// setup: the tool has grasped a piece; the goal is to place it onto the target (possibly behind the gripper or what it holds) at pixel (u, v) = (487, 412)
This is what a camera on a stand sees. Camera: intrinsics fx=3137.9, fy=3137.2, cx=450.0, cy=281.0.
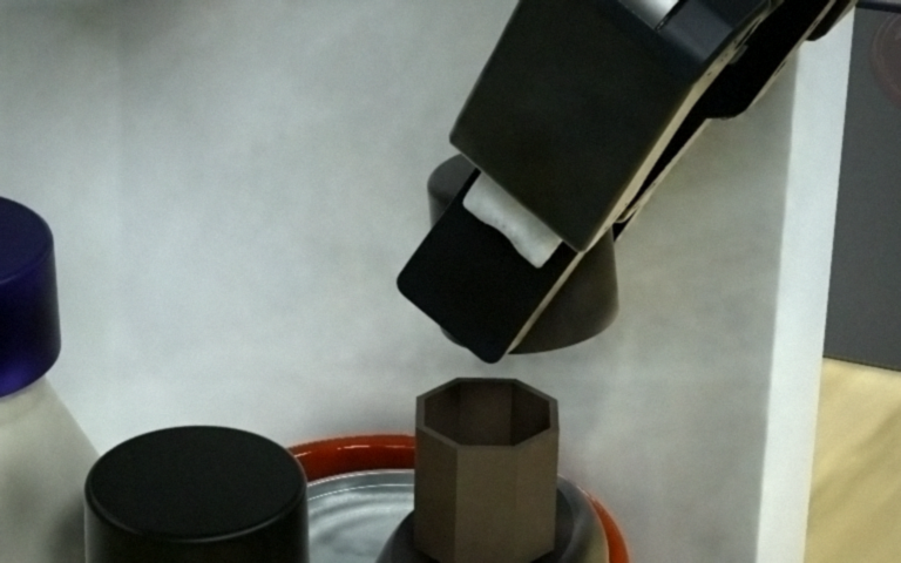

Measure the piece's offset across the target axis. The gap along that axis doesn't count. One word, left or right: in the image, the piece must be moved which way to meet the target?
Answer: left
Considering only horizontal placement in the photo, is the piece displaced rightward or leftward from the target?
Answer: It's displaced rightward.
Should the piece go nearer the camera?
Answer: Yes
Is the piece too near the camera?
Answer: No
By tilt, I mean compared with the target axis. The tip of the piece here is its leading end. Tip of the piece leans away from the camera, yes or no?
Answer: No
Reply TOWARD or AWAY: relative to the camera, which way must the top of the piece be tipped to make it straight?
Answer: TOWARD
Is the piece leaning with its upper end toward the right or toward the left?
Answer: Its upper end is leaning toward the left.
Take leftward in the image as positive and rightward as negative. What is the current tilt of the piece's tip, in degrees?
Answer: -8°
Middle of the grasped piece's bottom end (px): (529, 317)
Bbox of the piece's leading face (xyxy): [440, 280, 620, 355]
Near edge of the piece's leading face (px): (528, 355)
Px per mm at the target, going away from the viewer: 3.1
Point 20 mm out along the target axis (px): (490, 305)
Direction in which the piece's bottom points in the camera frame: [0.11, 0.91, 0.39]
